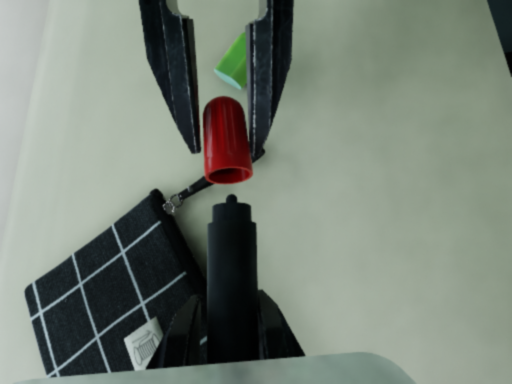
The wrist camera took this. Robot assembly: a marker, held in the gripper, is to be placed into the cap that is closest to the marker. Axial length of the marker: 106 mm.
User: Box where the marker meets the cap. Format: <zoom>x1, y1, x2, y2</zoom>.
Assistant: <zoom>140, 150, 350, 360</zoom>
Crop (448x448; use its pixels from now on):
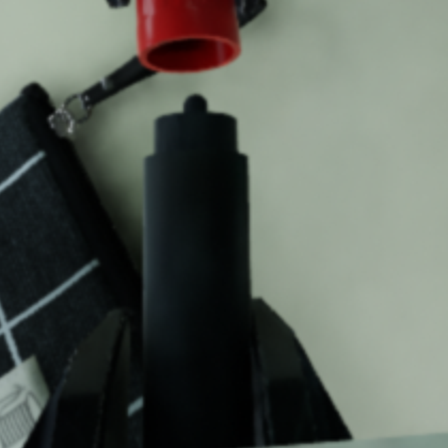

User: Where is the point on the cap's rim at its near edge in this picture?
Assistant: (188, 38)

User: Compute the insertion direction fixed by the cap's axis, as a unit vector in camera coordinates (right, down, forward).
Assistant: [-0.11, -0.94, 0.32]

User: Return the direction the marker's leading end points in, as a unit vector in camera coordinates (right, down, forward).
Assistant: [-0.03, -0.96, 0.27]

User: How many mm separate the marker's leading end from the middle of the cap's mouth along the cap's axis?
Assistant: 7.7 mm

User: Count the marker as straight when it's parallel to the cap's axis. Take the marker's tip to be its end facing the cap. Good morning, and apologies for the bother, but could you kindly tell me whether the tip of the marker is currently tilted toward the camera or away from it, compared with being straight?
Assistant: Toward

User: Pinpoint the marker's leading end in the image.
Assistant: (195, 94)

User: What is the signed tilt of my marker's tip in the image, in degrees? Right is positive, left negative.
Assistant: 4°

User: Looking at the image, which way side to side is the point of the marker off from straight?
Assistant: Right

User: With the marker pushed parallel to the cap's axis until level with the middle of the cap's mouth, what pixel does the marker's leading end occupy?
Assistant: (191, 55)

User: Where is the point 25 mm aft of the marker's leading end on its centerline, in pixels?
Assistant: (196, 230)

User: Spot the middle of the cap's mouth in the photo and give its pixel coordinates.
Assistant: (190, 55)

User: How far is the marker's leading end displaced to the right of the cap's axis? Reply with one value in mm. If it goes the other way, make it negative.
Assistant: 0.3

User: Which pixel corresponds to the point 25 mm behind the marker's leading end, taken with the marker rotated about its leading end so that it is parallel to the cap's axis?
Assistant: (207, 229)
